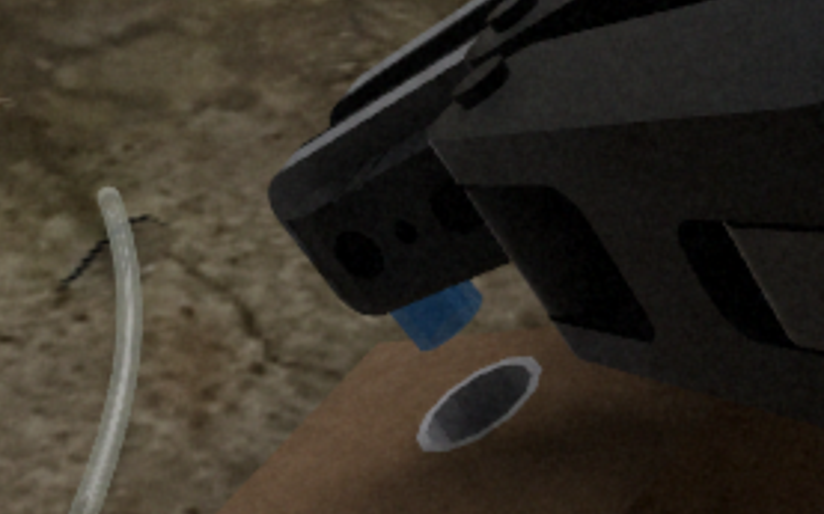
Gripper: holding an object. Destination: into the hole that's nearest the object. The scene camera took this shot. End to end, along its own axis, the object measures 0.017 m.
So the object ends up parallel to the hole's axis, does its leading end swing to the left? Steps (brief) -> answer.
Leading end at (452, 324)
10 mm back along its center line: (406, 269)
If it were straight, that would be at (414, 265)
The difference has a component of 8.0 px to the left
At about 7.59 px/mm, that's 8.0 / 7.59 = 1.1 mm
Its rear end leans asin(1.1 / 10) = 6° that way, so its leading end points to the right
So: Yes

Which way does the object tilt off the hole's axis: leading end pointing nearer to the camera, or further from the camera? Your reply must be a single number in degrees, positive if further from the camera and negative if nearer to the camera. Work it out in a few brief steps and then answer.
If it were straight, the object would be seen about 70° from end-on
It's seen about 75° from end-on
Its rear end leans 75 - 70 = 5° further from the camera, so its leading end points nearer to the camera
So: -5

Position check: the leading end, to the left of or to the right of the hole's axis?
Right

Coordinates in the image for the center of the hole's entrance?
(477, 403)

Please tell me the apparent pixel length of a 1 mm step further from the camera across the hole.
2.8

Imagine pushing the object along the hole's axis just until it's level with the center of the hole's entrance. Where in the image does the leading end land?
(494, 390)

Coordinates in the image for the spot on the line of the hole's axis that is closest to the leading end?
(434, 338)
